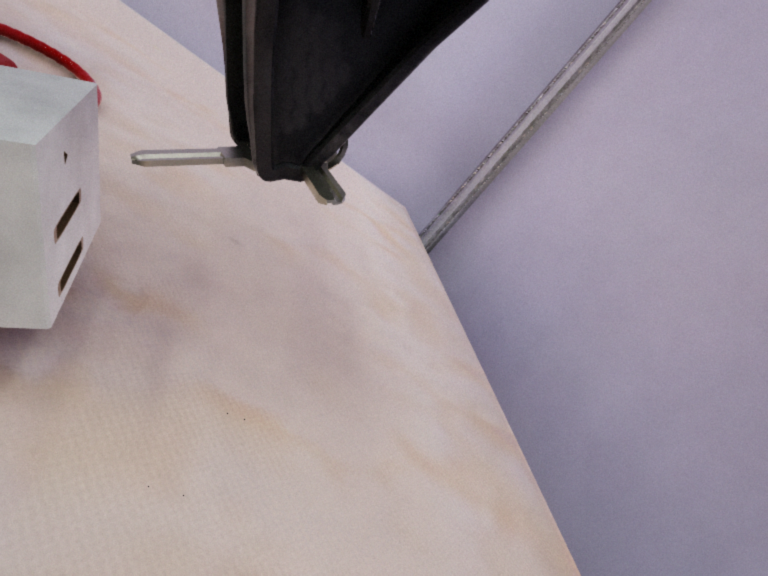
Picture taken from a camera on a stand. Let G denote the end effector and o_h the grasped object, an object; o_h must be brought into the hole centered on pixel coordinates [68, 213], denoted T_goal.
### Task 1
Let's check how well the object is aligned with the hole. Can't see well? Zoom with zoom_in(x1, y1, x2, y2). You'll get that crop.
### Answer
zoom_in(0, 0, 470, 470)
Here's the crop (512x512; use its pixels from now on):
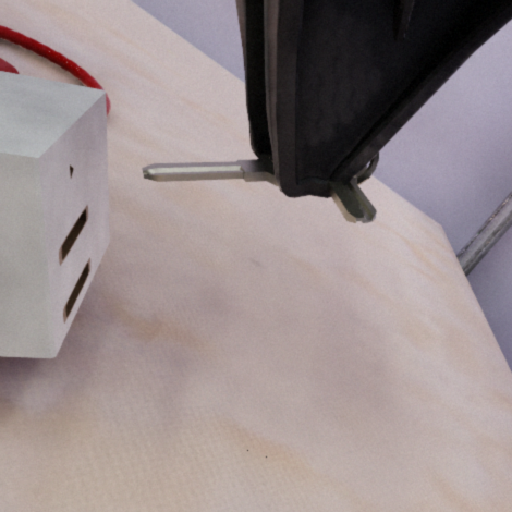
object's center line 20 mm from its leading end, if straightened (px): [251, 189]

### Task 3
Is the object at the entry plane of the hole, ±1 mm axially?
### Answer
no
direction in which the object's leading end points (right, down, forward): [-0.89, 0.14, -0.44]
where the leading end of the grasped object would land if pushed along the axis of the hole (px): [82, 164]
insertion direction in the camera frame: [-0.94, -0.07, -0.34]

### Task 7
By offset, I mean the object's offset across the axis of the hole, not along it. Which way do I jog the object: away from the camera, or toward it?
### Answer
toward

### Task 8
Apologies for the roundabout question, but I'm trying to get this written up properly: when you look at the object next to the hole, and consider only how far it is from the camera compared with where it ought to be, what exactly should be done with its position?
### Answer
Move it closer to the camera

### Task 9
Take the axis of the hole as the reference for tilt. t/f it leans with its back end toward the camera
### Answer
false
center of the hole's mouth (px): [74, 232]
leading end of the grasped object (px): [143, 173]
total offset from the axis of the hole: 12.9 mm
